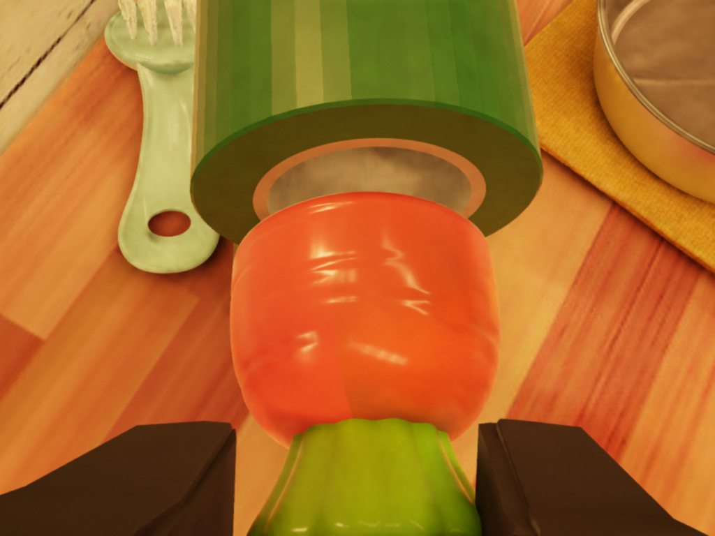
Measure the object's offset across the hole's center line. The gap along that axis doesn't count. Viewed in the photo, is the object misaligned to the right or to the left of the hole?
Left

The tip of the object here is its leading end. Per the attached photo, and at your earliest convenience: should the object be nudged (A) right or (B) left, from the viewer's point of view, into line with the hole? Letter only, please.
A

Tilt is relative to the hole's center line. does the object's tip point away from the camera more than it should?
yes

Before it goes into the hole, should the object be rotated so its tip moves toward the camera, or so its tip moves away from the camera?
It should be rotated so its tip moves toward the camera.

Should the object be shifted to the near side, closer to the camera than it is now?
No

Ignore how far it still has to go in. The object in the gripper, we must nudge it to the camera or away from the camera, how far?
Away from the camera, 25 mm.
